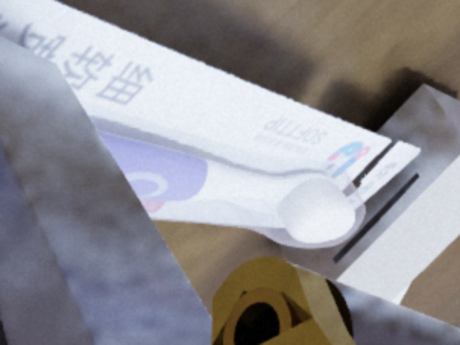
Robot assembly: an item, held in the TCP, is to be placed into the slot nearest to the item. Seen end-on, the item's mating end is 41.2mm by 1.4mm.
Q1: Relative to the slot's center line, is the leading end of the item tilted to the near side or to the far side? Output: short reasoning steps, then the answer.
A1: If it were straight, the item would be seen about 37° from end-on
It's seen about 23° from end-on
Its tail end leans 37 - 23 = 14° to the near side, so its leading end points to the far side
So: Far side

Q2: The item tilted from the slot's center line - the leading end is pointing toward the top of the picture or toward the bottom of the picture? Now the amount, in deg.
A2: 2° up
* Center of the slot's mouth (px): (375, 218)
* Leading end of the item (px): (376, 189)
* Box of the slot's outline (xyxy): [334, 173, 417, 263]
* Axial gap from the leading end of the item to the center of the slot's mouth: 3.4 mm
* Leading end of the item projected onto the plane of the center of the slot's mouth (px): (382, 191)
